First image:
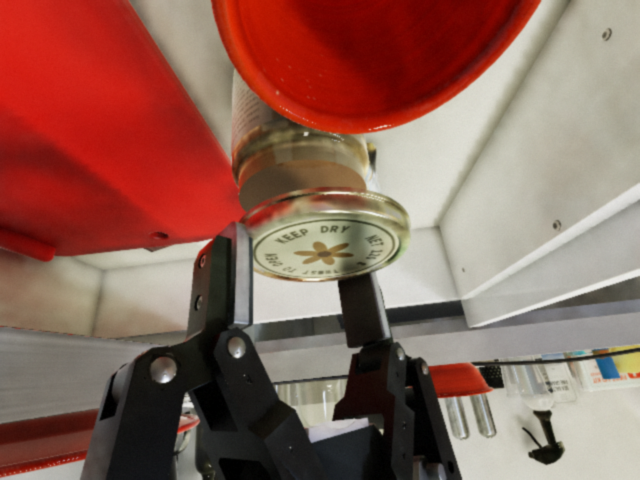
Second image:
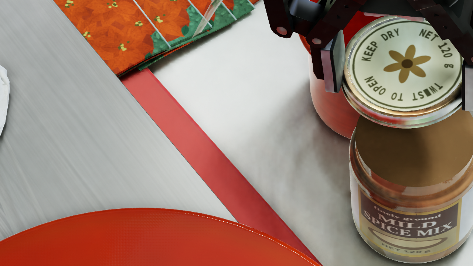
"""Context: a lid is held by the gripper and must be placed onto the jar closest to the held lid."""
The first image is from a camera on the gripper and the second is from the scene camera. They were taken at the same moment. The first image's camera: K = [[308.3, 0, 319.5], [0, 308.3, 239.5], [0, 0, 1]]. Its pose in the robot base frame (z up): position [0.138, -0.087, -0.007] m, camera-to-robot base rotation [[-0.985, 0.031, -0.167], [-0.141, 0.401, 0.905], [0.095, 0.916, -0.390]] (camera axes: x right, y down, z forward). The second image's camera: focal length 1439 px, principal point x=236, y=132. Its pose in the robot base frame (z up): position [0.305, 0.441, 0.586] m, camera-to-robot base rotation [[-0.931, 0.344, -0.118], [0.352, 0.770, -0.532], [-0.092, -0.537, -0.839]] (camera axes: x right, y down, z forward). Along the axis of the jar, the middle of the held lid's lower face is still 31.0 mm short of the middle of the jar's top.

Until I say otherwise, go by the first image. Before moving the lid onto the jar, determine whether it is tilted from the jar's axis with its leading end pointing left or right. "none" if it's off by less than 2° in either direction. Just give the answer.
none

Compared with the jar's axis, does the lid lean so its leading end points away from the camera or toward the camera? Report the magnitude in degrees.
Away, 3°

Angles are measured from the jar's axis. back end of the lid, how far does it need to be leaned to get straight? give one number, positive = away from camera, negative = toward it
+3°

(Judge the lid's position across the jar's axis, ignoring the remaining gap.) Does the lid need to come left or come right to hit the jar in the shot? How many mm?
Left, 7 mm

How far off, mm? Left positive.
-7 mm

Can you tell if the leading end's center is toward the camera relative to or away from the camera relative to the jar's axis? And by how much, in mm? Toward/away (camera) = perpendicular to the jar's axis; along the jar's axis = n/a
Toward, 19 mm

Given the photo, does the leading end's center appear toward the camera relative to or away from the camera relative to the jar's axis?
Toward

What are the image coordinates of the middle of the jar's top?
x=303, y=199

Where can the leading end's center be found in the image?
x=323, y=237

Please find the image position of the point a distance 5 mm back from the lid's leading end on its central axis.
x=323, y=247

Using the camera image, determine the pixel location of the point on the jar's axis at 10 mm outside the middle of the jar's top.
x=305, y=216

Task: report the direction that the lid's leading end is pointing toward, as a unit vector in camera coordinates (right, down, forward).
[-0.07, -0.90, 0.44]

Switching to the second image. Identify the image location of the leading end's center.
x=407, y=72

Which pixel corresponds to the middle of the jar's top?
x=415, y=134

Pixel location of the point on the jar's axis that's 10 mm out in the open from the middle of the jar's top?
x=416, y=124

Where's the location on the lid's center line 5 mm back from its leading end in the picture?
x=407, y=67

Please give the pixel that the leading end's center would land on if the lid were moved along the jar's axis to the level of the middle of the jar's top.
x=407, y=104

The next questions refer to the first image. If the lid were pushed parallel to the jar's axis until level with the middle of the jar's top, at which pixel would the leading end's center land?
x=316, y=177
